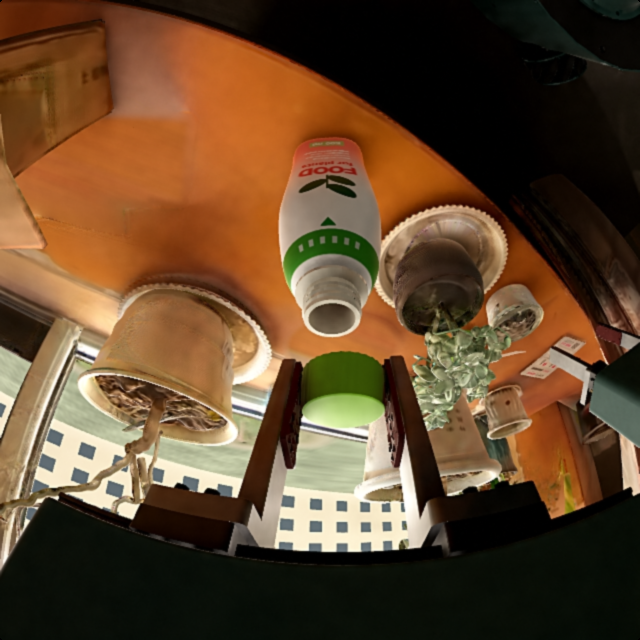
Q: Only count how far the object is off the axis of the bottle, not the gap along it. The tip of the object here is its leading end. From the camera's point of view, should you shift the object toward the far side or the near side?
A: The near side
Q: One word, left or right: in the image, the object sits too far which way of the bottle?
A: right
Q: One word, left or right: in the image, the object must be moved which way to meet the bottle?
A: left
